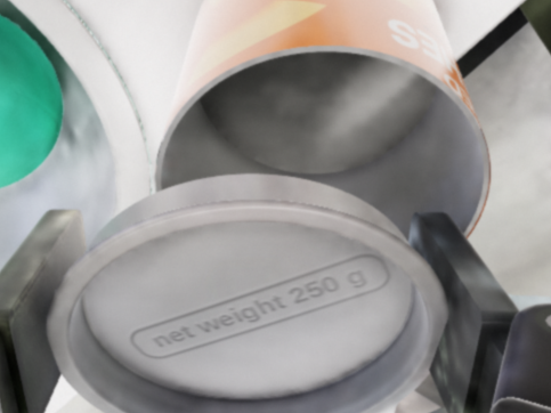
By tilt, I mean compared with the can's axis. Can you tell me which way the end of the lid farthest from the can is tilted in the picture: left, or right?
Right
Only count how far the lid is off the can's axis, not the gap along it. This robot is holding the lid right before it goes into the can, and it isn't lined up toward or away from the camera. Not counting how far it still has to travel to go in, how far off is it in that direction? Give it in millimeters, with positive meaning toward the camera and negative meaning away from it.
-7 mm
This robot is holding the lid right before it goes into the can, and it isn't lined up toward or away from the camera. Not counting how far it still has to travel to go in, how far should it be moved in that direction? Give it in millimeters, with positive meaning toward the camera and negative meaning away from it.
+7 mm
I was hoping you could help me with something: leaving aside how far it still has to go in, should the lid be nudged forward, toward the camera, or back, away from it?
forward
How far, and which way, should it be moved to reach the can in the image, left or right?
12 mm right
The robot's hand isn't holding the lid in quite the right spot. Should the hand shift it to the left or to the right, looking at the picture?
It should shift it to the right.
